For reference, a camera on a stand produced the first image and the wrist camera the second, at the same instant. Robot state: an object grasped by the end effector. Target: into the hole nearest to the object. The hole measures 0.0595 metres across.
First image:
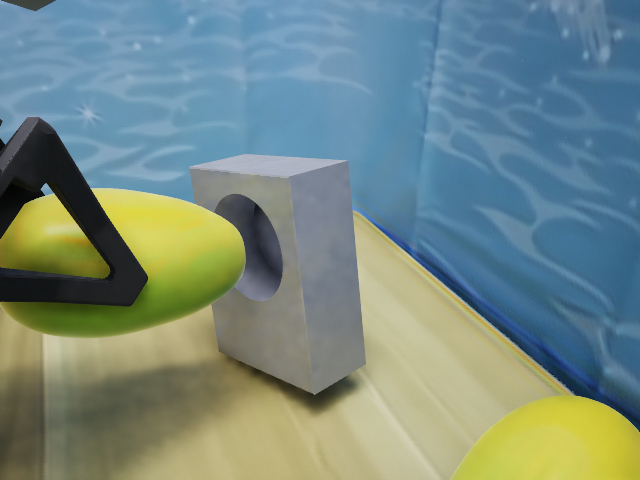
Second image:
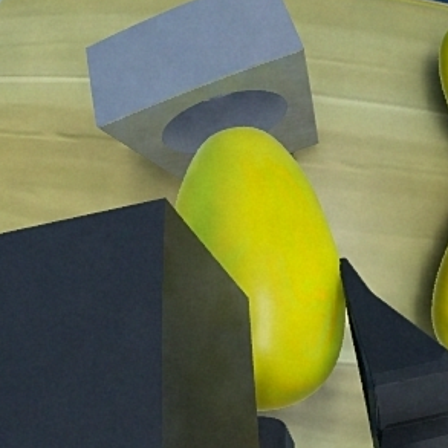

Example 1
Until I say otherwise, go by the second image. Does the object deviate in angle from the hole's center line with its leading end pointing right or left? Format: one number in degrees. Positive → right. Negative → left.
8
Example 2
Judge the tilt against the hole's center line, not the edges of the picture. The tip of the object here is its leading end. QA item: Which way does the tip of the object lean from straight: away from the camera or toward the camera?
The tip leans 12° away from the camera.
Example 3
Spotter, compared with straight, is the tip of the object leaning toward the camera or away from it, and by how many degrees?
Away from the camera, 12°
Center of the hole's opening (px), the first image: [245, 248]
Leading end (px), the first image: [233, 255]
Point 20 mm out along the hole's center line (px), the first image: [214, 258]
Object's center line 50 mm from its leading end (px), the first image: [140, 259]
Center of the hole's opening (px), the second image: [225, 124]
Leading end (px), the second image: [237, 142]
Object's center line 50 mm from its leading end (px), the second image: [250, 248]
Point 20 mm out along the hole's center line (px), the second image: [237, 164]
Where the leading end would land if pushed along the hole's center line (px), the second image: [231, 123]
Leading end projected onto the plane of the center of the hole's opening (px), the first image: [248, 249]
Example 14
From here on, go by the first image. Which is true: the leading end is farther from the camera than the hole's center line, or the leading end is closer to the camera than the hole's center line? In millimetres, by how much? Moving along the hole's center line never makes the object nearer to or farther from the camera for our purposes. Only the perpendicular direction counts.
Closer, 2.4 mm
